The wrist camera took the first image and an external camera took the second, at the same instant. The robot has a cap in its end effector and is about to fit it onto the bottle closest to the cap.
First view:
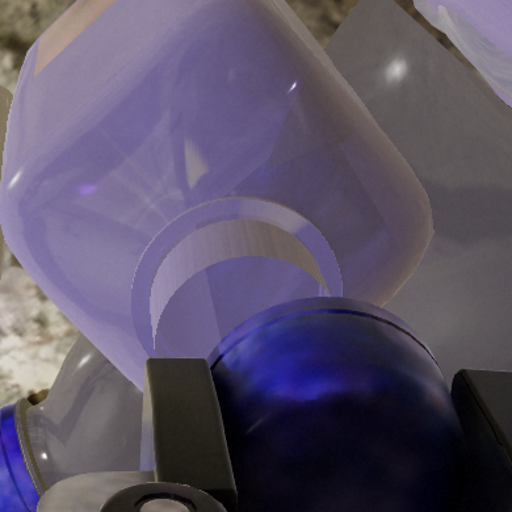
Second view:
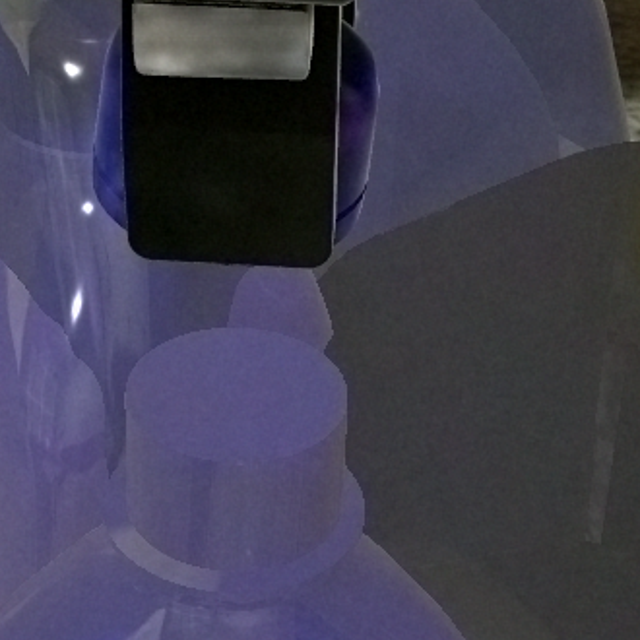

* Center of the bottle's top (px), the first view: x=248, y=344
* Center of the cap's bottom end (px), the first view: x=316, y=408
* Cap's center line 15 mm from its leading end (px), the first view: x=332, y=476
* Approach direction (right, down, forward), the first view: [0.01, -0.44, 0.90]
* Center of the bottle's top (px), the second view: x=236, y=392
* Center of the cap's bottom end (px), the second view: x=227, y=186
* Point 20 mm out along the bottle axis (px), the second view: x=241, y=248
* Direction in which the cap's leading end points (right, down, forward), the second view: [-0.13, 0.82, 0.56]
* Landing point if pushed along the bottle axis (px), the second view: x=221, y=363
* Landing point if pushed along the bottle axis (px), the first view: x=289, y=330
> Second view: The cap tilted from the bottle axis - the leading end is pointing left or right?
Left
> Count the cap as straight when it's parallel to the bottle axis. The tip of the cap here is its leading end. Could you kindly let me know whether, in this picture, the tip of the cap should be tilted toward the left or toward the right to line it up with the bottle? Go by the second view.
The tip should be tilted toward the right.
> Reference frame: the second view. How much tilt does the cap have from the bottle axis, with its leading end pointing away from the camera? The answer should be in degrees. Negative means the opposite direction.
+2
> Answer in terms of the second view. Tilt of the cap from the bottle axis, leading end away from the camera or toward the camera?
Away
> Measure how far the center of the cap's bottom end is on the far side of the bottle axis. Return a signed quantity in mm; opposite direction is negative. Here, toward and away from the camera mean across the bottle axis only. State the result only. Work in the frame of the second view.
+5.6
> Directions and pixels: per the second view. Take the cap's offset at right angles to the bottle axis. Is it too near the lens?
No
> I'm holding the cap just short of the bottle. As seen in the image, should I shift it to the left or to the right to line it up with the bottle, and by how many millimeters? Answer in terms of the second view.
To the right, 1.9 mm
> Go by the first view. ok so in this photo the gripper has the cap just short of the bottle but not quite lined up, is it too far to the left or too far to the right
too far to the right
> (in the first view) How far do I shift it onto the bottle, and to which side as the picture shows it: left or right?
5.9 mm to the left
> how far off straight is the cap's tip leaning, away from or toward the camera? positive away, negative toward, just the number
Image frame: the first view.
-4°
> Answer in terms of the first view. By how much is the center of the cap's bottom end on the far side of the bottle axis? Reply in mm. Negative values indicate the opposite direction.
-0.2
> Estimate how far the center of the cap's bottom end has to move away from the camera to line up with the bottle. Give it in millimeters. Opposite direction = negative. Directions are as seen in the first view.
+0.2
